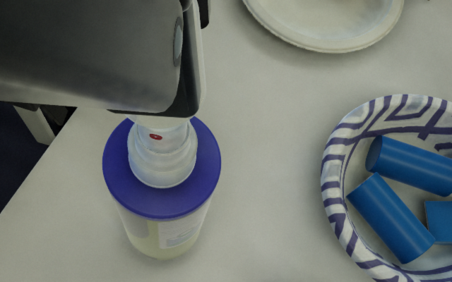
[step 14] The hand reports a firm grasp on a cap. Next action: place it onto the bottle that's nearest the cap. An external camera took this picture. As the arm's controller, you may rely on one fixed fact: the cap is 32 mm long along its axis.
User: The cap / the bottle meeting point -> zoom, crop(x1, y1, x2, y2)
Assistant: crop(70, 10, 260, 200)
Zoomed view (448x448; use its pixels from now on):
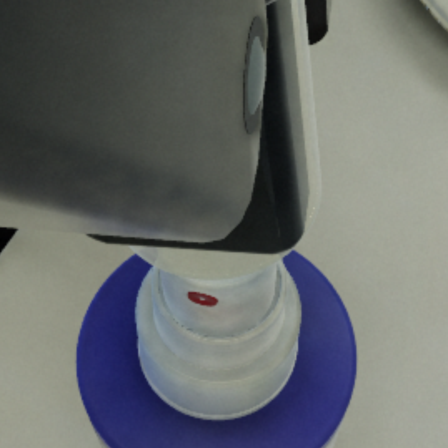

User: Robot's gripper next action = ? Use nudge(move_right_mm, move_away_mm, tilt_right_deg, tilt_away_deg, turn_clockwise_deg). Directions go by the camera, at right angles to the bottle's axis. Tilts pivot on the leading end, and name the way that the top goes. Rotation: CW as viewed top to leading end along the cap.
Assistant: nudge(0.2, 6.3, 5, -7, 0)

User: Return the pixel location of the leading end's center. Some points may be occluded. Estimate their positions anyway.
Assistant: [216, 189]

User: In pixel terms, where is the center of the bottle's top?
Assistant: [218, 230]

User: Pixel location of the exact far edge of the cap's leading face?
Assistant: [216, 105]

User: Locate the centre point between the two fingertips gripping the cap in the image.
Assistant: [207, 115]

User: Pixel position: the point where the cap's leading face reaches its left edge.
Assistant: [109, 193]

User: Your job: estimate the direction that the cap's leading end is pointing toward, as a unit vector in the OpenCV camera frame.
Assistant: [-0.03, 0.47, 0.88]

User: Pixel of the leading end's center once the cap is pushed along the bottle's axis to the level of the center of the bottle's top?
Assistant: [216, 272]

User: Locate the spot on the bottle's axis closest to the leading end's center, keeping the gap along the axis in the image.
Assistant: [217, 142]
